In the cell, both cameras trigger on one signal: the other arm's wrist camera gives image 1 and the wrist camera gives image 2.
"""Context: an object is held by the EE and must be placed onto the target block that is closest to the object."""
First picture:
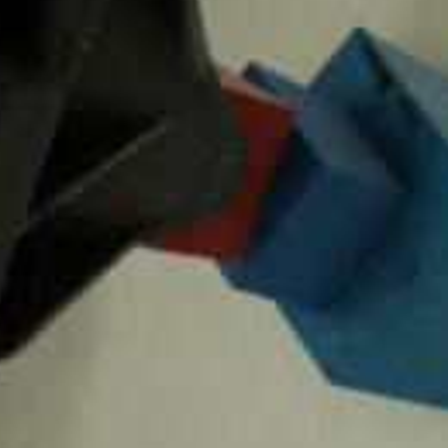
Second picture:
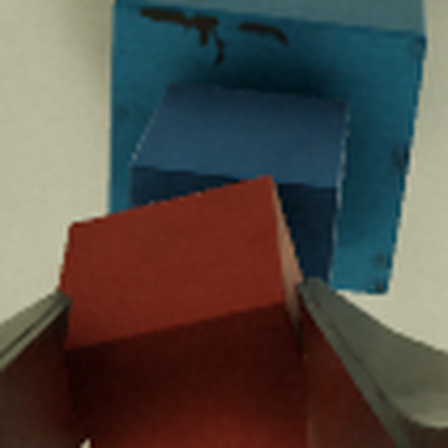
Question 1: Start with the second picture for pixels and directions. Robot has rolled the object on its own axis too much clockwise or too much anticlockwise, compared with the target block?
anticlockwise

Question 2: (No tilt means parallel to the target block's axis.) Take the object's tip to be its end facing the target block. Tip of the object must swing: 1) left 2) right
2

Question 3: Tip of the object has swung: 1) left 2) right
1

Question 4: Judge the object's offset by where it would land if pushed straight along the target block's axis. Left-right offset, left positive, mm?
3.3 mm

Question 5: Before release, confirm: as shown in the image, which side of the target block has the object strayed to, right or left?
Left

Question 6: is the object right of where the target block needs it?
no
